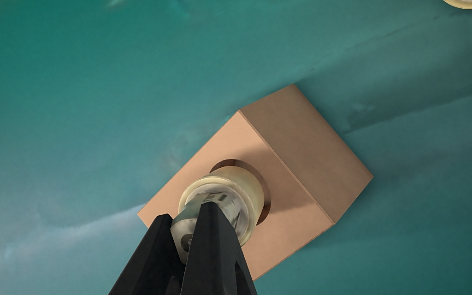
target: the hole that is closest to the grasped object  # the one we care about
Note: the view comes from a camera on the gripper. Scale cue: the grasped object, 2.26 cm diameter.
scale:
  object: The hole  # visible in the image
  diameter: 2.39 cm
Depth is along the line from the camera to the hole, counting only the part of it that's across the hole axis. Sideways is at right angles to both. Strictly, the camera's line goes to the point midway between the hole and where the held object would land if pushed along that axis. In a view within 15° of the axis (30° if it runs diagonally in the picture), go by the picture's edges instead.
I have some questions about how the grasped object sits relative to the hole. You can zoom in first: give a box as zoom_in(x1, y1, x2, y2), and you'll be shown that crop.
zoom_in(140, 100, 290, 250)
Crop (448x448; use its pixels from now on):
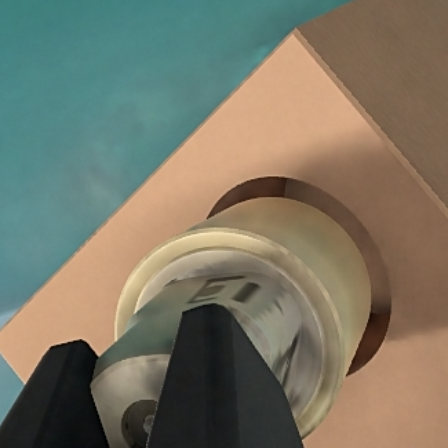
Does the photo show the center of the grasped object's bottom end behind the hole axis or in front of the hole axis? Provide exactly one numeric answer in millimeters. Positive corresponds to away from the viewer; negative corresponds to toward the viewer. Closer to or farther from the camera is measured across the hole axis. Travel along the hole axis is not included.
-2.1
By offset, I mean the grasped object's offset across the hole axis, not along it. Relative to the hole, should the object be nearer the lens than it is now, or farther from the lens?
Farther
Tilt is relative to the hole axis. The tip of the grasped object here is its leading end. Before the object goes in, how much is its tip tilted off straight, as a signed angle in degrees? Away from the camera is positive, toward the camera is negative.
+16.2°
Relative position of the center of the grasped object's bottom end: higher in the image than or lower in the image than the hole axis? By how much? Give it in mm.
Higher, 0.2 mm
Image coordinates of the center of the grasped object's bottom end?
(279, 288)
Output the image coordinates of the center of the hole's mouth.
(292, 280)
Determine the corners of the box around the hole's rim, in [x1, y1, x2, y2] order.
[199, 177, 391, 382]
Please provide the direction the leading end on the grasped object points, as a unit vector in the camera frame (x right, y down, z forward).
[0.24, -0.18, 0.95]
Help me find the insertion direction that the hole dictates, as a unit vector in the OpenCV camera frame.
[0.48, -0.29, 0.83]
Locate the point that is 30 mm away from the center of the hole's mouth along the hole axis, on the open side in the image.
(136, 397)
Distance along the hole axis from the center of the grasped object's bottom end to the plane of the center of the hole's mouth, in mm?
5.4 mm
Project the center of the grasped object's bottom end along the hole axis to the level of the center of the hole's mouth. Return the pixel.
(303, 270)
